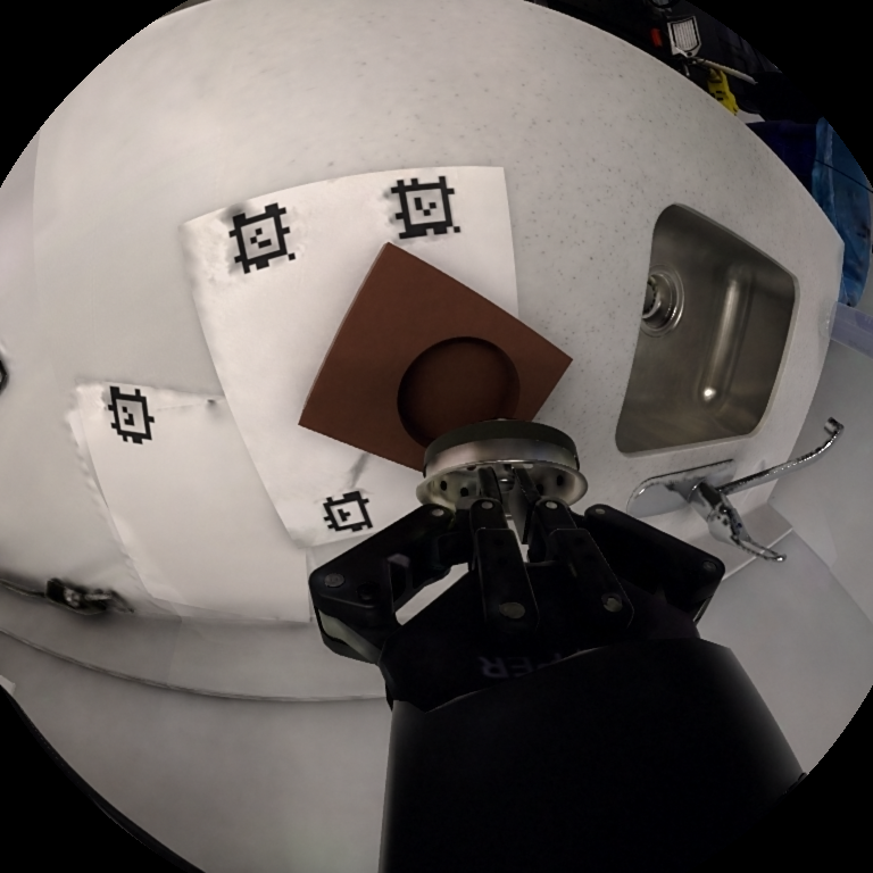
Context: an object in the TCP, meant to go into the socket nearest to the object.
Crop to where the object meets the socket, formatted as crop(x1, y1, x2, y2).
crop(300, 300, 600, 600)
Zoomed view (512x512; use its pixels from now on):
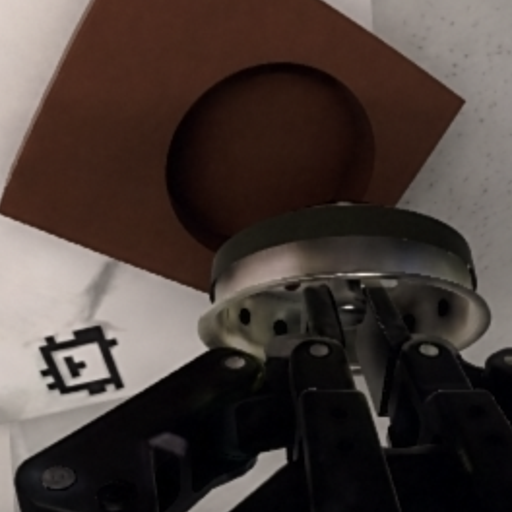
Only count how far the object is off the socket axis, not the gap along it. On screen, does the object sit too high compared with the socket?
No
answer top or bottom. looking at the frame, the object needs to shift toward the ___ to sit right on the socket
top
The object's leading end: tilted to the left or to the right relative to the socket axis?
Right
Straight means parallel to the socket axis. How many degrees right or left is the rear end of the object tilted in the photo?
13° left.
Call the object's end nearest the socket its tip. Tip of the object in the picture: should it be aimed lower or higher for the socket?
lower
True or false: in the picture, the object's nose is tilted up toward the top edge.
True
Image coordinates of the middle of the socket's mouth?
(275, 169)
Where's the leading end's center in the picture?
(340, 238)
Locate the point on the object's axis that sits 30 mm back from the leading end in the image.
(344, 332)
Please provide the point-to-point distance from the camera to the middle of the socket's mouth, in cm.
21.1 cm
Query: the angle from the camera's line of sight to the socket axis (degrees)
28 degrees
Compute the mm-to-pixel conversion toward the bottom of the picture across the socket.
2.6
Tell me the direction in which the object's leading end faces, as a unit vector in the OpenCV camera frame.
[0.04, -0.87, 0.49]
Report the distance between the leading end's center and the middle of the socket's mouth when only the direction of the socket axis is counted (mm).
44 mm
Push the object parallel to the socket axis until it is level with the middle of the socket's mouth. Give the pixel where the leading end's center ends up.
(297, 178)
